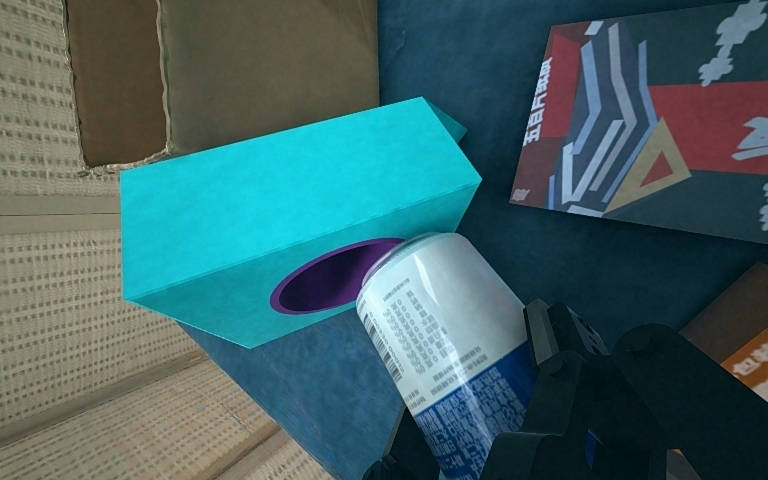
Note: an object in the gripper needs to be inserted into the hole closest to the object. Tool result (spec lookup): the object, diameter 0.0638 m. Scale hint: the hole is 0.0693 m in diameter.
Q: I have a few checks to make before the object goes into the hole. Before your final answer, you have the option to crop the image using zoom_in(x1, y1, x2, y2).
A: zoom_in(210, 110, 580, 480)
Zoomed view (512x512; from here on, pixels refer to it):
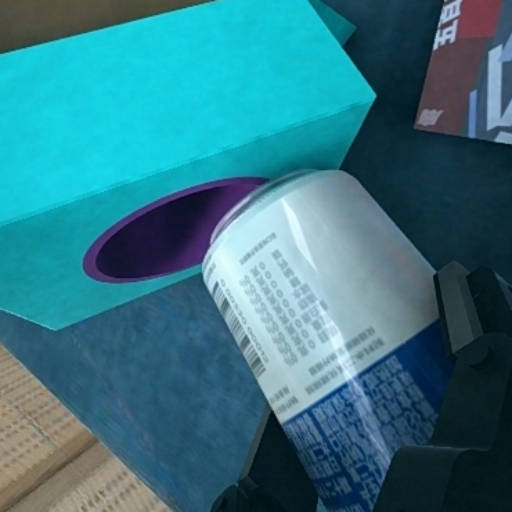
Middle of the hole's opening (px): (190, 236)
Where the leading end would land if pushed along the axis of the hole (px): (261, 200)

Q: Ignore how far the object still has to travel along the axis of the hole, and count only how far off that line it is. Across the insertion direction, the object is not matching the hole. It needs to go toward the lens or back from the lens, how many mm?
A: Back from the lens, 4.1 mm.

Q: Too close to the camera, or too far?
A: Too close.
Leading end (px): (268, 213)
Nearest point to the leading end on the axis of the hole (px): (196, 249)

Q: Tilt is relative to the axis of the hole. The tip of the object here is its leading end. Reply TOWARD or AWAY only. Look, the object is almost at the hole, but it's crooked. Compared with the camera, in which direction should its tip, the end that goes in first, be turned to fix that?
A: TOWARD

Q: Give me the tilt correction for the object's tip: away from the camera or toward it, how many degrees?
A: Toward the camera, 4°

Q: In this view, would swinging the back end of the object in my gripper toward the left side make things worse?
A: No

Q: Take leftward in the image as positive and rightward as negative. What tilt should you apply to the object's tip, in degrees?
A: -7°
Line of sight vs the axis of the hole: 70°
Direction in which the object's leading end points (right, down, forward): [-0.50, -0.73, 0.47]
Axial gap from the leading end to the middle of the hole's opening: 5.7 mm
